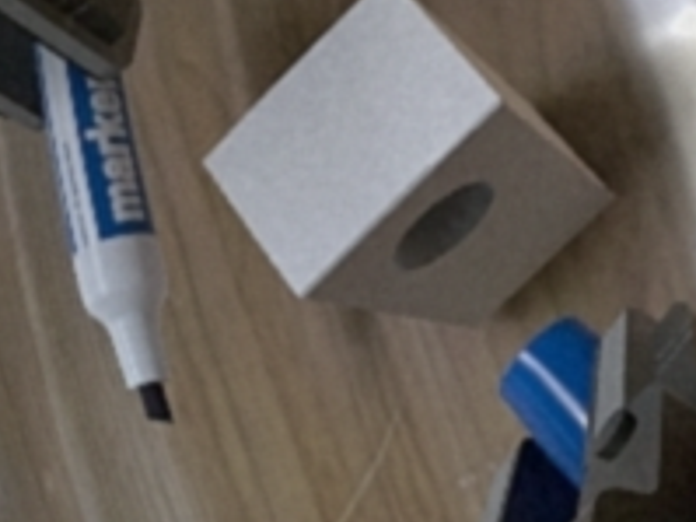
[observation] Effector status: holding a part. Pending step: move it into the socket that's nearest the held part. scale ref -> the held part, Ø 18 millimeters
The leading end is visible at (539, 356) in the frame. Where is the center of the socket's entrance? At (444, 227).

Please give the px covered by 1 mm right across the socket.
6.3
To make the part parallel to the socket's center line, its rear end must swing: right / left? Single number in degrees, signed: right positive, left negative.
-4.3
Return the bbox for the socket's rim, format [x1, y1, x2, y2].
[392, 181, 494, 271]
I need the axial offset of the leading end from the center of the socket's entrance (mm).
28.5 mm
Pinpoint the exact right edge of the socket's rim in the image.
(493, 186)
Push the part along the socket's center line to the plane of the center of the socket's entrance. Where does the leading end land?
(415, 208)
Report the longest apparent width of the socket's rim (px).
128 px
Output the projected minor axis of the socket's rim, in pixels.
46 px
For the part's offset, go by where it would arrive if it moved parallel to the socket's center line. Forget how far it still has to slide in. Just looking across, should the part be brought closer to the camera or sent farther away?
farther away
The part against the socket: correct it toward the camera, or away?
away
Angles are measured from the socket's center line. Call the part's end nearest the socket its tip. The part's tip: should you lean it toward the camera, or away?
toward
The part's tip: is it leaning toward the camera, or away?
away
